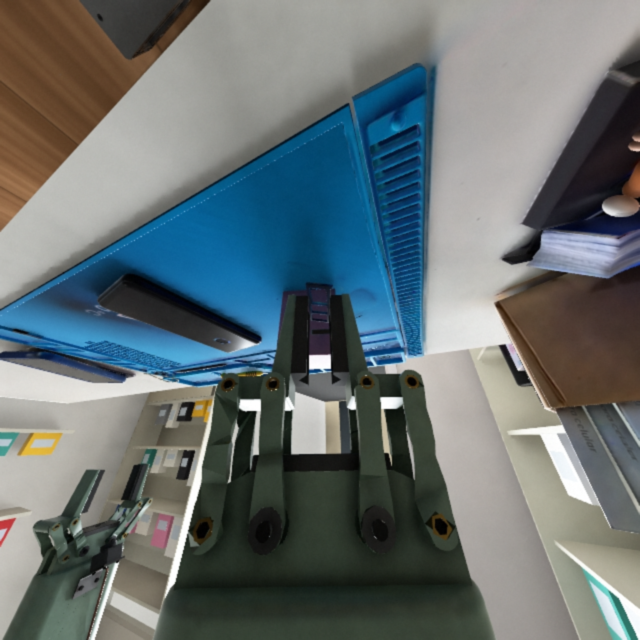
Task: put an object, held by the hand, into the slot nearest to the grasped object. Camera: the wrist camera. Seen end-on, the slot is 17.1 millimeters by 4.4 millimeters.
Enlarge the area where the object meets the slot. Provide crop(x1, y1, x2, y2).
crop(270, 260, 390, 380)
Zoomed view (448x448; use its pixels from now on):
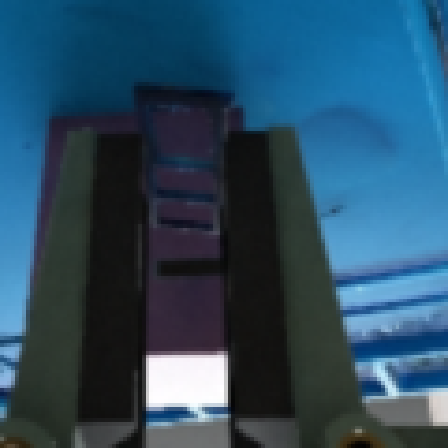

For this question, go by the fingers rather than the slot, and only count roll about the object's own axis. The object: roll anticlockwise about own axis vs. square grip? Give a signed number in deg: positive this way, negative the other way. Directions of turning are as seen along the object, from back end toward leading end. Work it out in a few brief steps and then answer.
Across its leading end, its midline runs from x=151, y=223 to x=222, y=231
Square in the fingers, that would run from x=150, y=228 to x=222, y=226
So it's rolled about 10° clockwise
Final answer: -10

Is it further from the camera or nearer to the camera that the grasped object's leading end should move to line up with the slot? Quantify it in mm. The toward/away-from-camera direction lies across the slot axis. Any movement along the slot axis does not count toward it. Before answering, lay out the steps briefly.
Leading end at x=186, y=227, slot at x=194, y=267
Gap along the axis ≈ 30.8 mm
Pushed straight in, it lands at x=198, y=294
Its miss has a component of 27.1 px nearer to the camera
Scale that way ≈ 3.91 px/mm
Offset = 27.1 / 3.91 = 6.9 mm
Final answer: Further, 6.9 mm

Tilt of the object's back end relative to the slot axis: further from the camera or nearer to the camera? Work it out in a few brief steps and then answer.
Leading end at x=186, y=227
30 mm back along its center line: x=178, y=123
If it were straight, that would be at x=169, y=134
The difference has a component of 9.4 px further from the camera
At about 4.98 px/mm, that's 9.4 / 4.98 = 1.9 mm
Its back end leans asin(1.9 / 30) = 4° that way, so its leading end points nearer to the camera
Final answer: Further

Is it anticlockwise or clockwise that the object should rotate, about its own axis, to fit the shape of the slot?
Anticlockwise

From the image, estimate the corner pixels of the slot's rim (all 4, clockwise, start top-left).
x=158, y=260, x=231, y=257, x=231, y=274, x=157, y=277

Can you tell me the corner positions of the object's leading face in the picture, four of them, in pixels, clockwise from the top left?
x=152, y=220, x=222, y=227, x=221, y=234, x=150, y=226

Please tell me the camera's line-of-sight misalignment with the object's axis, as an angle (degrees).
34 deg

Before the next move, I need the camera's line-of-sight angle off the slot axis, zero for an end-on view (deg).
27 deg

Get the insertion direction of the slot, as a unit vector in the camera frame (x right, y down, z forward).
[0.09, 0.50, 0.86]
